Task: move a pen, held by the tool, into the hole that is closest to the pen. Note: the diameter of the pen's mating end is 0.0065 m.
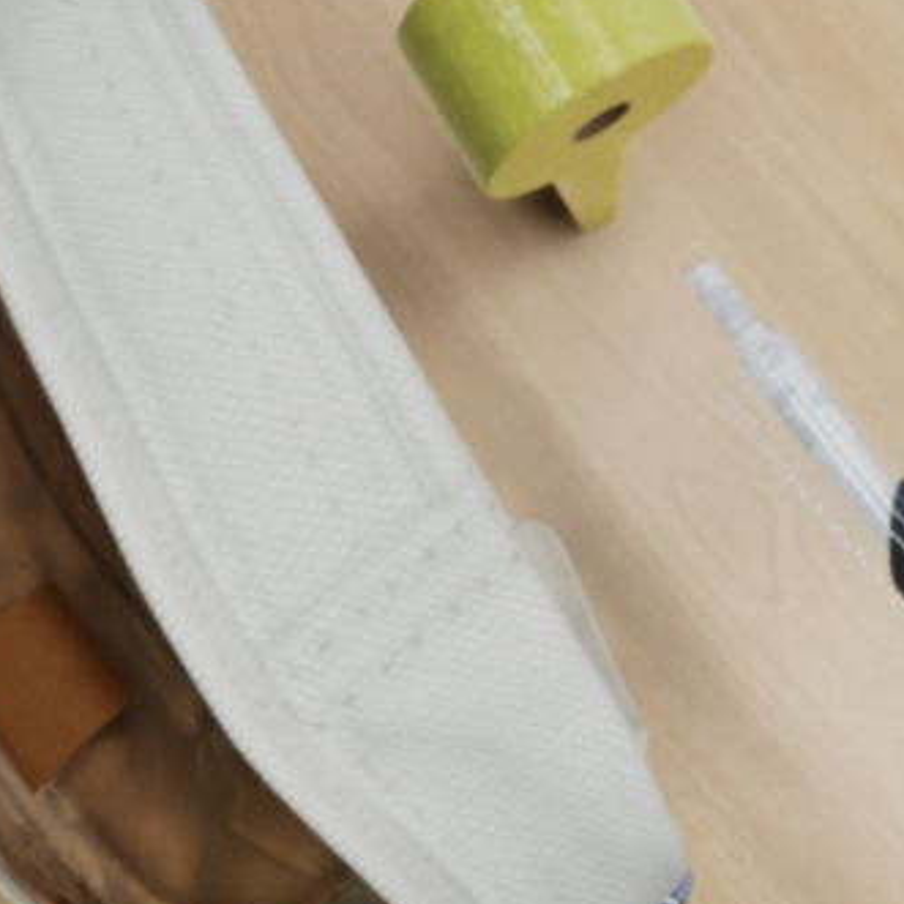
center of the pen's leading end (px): (686,254)
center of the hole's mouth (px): (602,122)
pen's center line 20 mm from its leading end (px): (773,366)
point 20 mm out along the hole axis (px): (677,239)
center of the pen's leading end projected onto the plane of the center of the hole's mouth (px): (599,118)
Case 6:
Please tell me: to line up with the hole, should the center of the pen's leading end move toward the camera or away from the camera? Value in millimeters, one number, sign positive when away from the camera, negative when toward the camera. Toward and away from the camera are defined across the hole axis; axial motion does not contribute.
2
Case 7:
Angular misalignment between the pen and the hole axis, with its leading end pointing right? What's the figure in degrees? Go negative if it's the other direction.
-4
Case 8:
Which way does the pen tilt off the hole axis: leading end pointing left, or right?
left
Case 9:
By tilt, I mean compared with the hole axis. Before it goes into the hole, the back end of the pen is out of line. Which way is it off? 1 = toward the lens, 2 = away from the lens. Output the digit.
1
